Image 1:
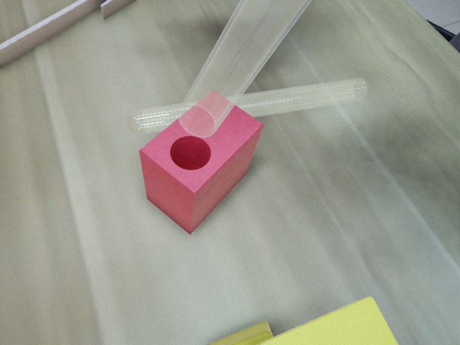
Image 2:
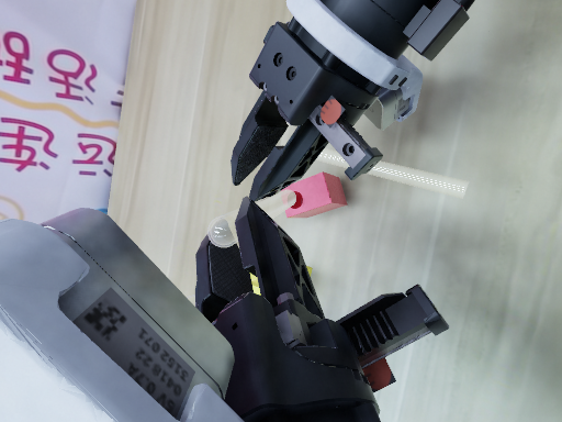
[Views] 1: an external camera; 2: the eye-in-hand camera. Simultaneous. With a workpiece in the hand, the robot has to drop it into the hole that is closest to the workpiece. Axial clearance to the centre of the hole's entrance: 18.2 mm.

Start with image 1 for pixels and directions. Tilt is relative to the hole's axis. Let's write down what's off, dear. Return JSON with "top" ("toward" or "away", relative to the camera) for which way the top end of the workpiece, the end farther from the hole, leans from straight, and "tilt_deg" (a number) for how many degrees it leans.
{"top": "away", "tilt_deg": 2}

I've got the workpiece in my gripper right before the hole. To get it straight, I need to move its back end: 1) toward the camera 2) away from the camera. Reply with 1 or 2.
1

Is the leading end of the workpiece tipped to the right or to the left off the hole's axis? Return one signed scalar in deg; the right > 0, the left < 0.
-19

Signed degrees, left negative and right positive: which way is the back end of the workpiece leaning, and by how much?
+19°

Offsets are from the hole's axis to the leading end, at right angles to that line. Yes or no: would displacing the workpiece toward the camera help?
Yes

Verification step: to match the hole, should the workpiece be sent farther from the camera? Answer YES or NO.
NO

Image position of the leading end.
(197,120)

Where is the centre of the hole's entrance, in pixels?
(190,152)

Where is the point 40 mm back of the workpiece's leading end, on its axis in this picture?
(254,32)

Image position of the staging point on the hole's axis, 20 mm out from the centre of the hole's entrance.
(192,121)

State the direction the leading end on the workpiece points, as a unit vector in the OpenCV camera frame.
[-0.45, 0.48, 0.75]

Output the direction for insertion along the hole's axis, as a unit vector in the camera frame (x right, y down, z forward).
[-0.14, 0.50, 0.86]

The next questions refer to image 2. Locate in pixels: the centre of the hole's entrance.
(294,200)

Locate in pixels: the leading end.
(287,198)

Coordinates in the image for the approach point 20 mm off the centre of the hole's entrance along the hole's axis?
(284,198)

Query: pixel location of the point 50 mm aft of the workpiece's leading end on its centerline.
(274,205)

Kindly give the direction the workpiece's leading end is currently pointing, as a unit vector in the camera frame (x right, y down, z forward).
[0.21, -0.14, 0.97]

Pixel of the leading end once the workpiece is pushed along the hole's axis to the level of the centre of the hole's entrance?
(297,199)

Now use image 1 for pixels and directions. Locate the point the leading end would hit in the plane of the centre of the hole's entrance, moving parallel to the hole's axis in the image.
(194,148)

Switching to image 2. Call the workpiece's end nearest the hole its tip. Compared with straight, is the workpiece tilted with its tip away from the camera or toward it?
It's tilted with its tip away from the camera.

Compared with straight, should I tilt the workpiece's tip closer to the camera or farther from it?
Closer to the camera.
